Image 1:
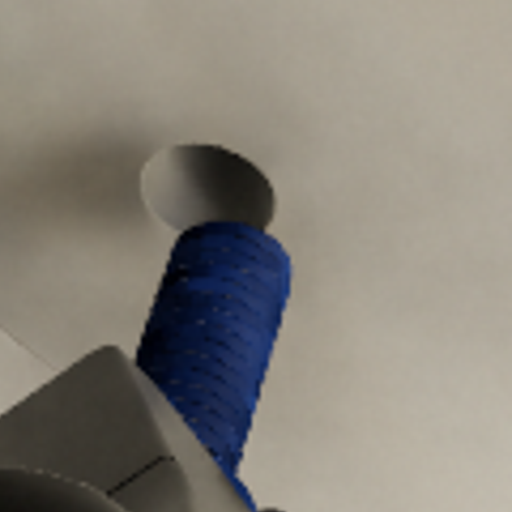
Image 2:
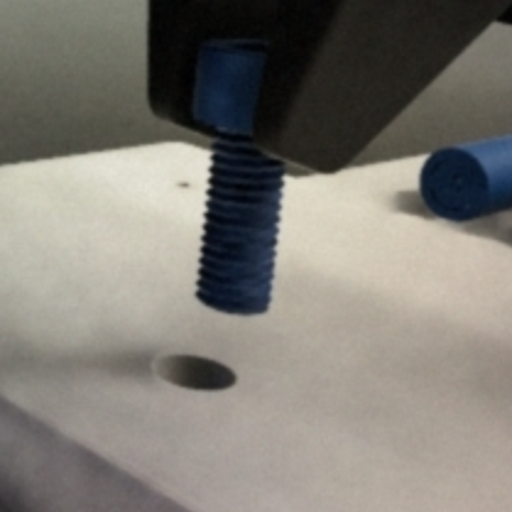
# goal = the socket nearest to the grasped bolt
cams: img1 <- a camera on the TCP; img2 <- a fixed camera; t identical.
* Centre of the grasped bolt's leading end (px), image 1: x=232, y=265
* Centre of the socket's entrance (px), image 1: x=207, y=195
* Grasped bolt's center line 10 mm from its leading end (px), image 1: x=197, y=376
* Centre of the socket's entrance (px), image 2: x=193, y=371
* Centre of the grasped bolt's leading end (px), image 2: x=232, y=302
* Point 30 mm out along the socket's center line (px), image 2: x=226, y=107
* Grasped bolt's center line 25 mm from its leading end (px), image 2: x=257, y=80
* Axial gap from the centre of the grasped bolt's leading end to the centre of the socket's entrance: 7.8 mm
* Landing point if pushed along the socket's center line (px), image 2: x=223, y=368
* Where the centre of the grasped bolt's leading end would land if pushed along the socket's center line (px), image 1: x=256, y=182

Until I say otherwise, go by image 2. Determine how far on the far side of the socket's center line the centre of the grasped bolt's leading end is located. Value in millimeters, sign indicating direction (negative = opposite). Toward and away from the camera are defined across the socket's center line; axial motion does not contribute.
2.2

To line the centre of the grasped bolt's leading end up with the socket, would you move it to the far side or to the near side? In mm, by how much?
Near side, 2.2 mm

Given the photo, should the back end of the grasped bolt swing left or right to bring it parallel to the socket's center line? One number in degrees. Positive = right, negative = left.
1.0

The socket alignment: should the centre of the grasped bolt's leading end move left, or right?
Left

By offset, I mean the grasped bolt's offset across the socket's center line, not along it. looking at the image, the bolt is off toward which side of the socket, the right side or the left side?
the right side
